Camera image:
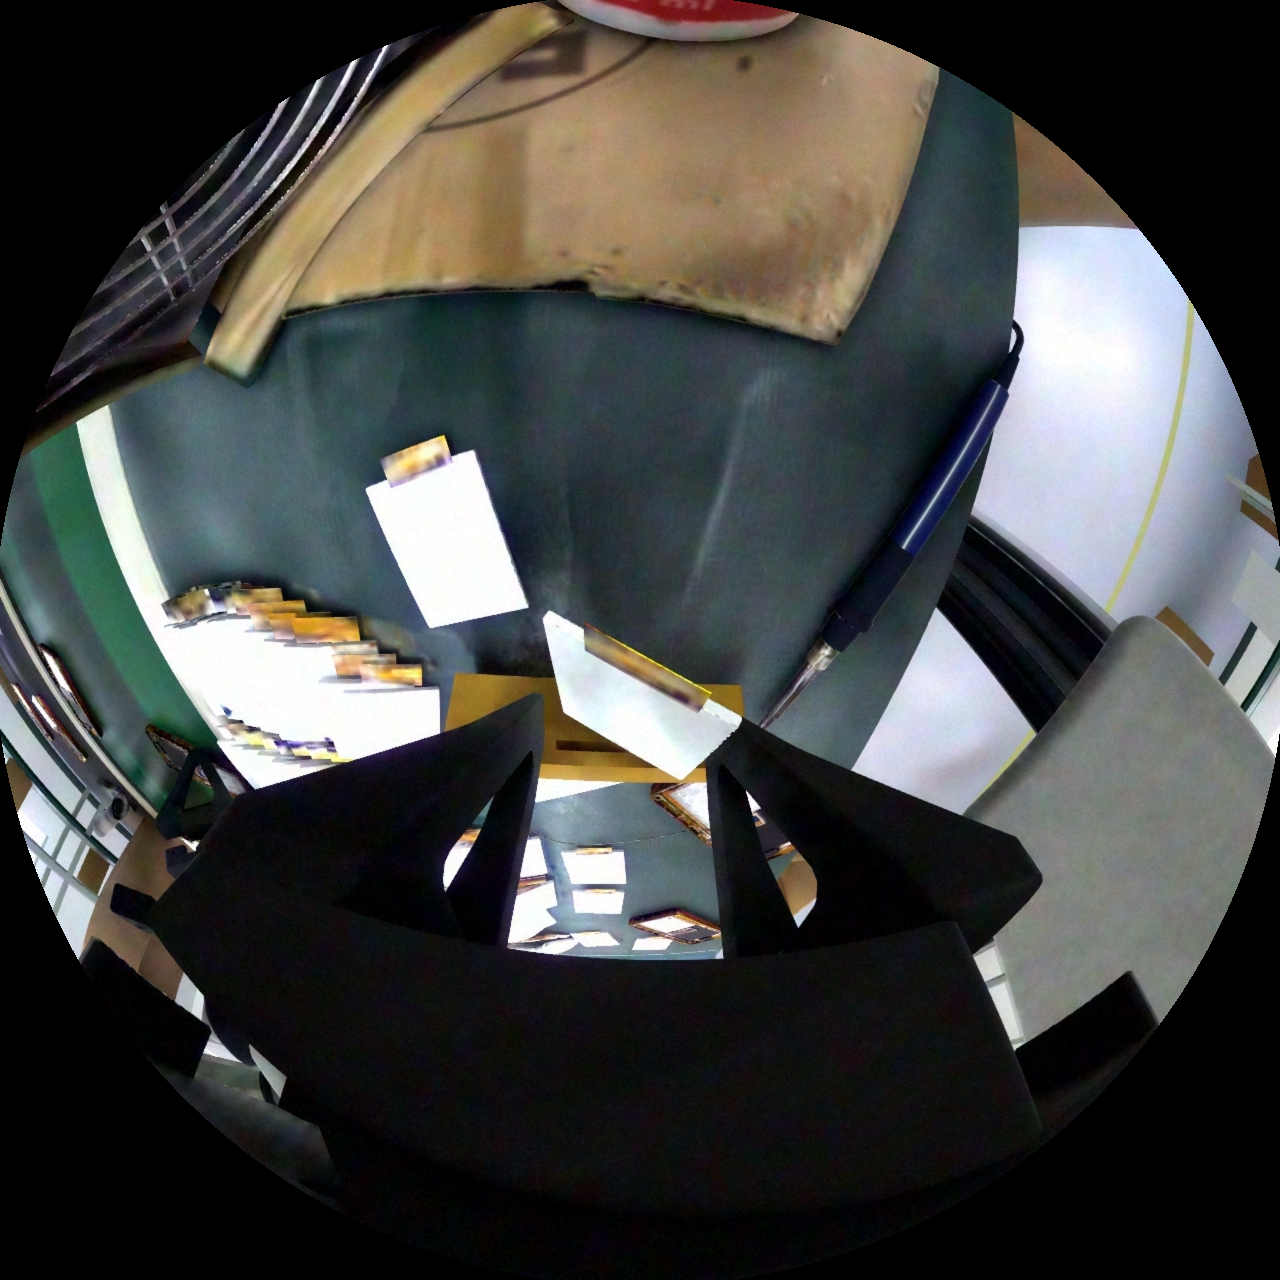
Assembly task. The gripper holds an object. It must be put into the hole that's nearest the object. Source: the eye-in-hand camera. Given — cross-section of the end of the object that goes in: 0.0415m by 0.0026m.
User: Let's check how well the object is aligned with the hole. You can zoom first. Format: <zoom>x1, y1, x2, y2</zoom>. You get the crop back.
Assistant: <zoom>440, 520, 770, 850</zoom>
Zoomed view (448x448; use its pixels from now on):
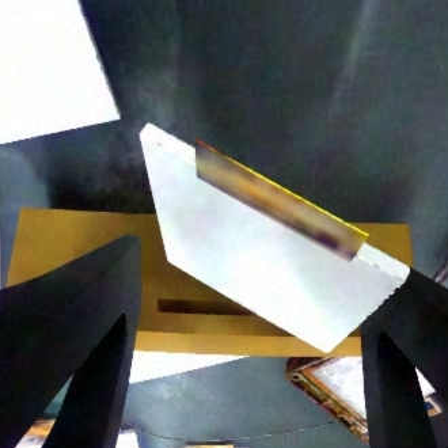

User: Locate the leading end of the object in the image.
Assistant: (248, 303)

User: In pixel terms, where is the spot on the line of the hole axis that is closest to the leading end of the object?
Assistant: (248, 295)

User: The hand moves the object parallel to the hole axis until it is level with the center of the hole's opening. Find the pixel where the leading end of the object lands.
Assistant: (245, 316)

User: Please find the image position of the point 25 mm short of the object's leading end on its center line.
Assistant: (256, 273)

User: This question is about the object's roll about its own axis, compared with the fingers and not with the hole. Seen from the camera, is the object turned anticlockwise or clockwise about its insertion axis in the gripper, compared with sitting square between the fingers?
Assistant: Clockwise

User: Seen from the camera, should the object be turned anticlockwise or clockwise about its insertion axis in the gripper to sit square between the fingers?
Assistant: Anticlockwise

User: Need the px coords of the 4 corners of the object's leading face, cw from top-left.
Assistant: (172, 252), (332, 345), (327, 354), (167, 261)

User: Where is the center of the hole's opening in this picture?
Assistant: (246, 309)

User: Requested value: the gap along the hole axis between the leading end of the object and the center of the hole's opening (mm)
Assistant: 9.6

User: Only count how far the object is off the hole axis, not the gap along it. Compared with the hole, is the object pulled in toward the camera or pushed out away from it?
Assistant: Pulled in

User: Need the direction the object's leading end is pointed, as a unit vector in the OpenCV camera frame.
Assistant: [-0.09, 0.44, 0.89]

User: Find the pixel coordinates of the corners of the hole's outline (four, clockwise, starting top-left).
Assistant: (157, 298), (333, 304), (334, 317), (156, 312)

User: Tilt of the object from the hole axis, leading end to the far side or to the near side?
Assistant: far side

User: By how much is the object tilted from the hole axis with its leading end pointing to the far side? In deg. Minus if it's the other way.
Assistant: 6

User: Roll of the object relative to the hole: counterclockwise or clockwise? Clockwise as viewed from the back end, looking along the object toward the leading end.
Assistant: clockwise

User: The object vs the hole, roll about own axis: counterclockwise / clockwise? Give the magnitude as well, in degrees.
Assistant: 30° clockwise
